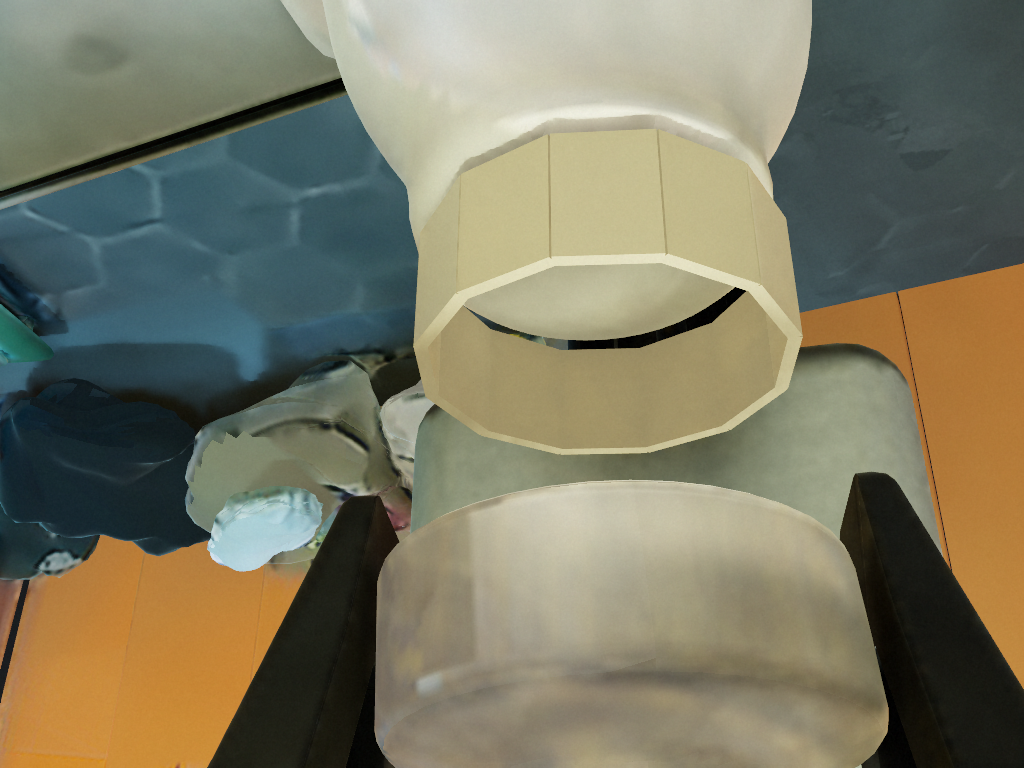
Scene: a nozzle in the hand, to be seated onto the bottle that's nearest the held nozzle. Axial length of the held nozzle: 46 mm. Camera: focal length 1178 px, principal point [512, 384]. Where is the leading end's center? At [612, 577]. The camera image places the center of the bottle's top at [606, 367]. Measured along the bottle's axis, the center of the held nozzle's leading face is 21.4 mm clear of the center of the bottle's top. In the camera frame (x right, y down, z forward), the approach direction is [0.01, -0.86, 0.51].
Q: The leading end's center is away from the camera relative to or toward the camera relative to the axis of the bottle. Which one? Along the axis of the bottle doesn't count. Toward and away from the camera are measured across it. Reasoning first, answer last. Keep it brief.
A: Leading end at [612, 577], bottle at [606, 367]
Gap along the axis ≈ 21.4 mm
Pushed straight on, it lands at [604, 381]
Its miss has a component of 13.6 px away from the camera
Scale that way ≈ 5.03 px/mm
Offset = 13.6 / 5.03 = 2.7 mm
Final answer: Away
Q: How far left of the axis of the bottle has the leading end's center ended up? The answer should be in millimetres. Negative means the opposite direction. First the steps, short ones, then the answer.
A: Leading end at [612, 577], bottle at [606, 367]
Gap along the axis ≈ 21.4 mm
Pushed straight on, it lands at [604, 381]
Its miss has a component of 2.2 px left
Scale that way ≈ 9.79 px/mm
Offset = 2.2 / 9.79 = 0.2 mm
Final answer: 0.2
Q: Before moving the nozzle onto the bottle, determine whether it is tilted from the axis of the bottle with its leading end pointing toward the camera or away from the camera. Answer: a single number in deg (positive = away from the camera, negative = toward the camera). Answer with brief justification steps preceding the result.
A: If it were straight, the nozzle would be seen about 69° from end-on
It's seen about 68° from end-on
Its rear end leans 69 - 68 = 1° toward the camera, so its leading end points away from the camera
Final answer: 1
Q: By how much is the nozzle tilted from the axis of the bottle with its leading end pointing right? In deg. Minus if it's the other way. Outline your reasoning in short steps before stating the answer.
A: Leading end at [612, 577]
10 mm back along its center line: [614, 681]
If it were straight, that would be at [616, 682]
The difference has a component of 1.5 px left
At about 11.17 px/mm, that's 1.5 / 11.17 = 0.1 mm
Its rear end leans asin(0.1 / 10) = 1° that way, so its leading end points right
Final answer: 1
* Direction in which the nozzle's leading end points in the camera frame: [0.02, -0.85, 0.53]
